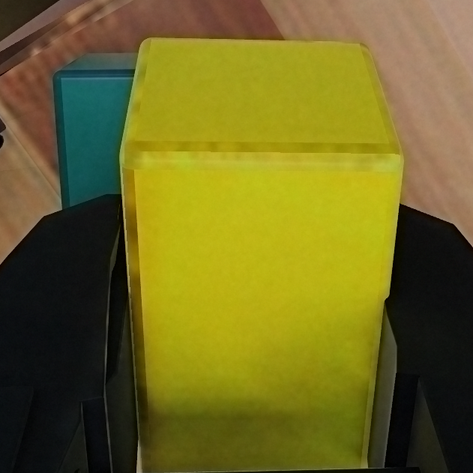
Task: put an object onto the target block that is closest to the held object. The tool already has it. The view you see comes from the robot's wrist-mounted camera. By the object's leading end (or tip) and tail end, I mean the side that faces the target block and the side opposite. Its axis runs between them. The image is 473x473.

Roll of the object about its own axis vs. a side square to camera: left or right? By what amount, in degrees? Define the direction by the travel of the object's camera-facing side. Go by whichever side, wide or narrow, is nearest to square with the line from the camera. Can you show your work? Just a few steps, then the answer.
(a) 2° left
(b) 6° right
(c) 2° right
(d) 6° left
Across its leading end, its midline runs from (150, 241) to (353, 240)
Square to the camera, that would run from (150, 244) to (353, 237)
So it's rolled about 2° right
So: c
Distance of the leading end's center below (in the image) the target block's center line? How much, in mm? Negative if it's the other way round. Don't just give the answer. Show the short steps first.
Leading end at (253, 240), target block at (144, 158)
Gap along the axis ≈ 28.7 mm
Pushed straight on, it lands at (251, 190)
Its miss has a component of 34.0 px down in the image
Scale that way ≈ 5.83 px/mm
Offset = 34.0 / 5.83 = 5.8 mm
So: 5.8
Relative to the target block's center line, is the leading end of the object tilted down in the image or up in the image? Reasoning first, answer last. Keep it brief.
Leading end at (253, 240)
20 mm back along its center line: (256, 334)
If it were straight, that would be at (254, 290)
The difference has a component of 46.8 px down in the image
At about 7.87 px/mm, that's 46.8 / 7.87 = 5.9 mm
Its tail end leans asin(5.9 / 20) = 17° that way, so its leading end points up in the image
So: Up
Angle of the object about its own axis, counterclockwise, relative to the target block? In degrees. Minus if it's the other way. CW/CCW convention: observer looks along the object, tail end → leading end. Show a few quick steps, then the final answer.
Across its leading end, its midline runs from (150, 241) to (353, 240)
Matched to the target block, that would run from (150, 242) to (353, 239)
So it's rolled about 1° clockwise
So: -1
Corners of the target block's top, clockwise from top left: (49, 68), (232, 68), (234, 243), (60, 245)
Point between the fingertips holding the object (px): (254, 266)
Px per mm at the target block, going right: 6.1
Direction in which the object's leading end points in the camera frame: [-0.07, -0.52, 0.85]
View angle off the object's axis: 34°
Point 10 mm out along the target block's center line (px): (137, 172)
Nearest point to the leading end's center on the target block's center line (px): (122, 202)
